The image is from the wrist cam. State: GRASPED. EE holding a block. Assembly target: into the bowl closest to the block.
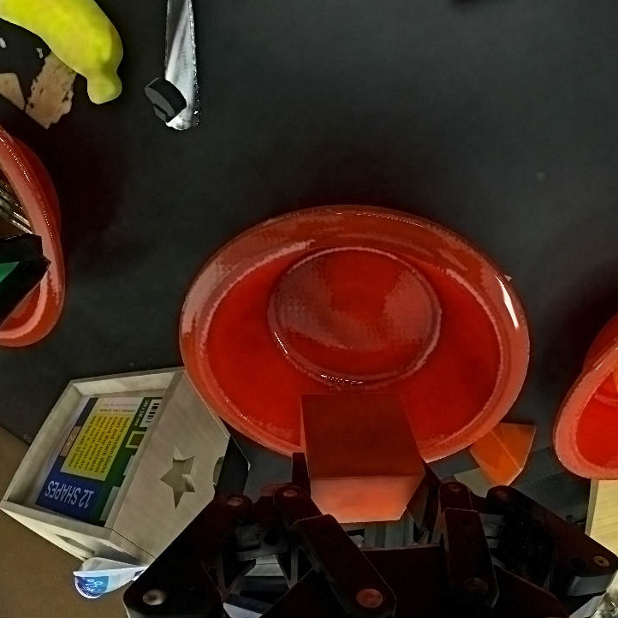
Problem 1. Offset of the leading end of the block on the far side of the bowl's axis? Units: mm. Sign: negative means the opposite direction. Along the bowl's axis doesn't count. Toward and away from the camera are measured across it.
+15.5

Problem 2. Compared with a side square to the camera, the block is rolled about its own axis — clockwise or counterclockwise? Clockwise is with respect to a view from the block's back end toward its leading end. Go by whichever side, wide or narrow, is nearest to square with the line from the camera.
Clockwise

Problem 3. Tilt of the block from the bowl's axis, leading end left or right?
Left

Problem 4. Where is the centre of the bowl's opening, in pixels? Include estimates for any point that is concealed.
x=348, y=383

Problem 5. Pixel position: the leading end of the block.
x=346, y=423

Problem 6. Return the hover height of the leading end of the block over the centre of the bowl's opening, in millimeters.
13.2

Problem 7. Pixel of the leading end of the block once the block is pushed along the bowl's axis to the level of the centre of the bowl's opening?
x=348, y=403

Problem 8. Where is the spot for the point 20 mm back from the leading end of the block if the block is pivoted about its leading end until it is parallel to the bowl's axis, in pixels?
x=342, y=457

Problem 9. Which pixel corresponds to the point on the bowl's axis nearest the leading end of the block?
x=346, y=403
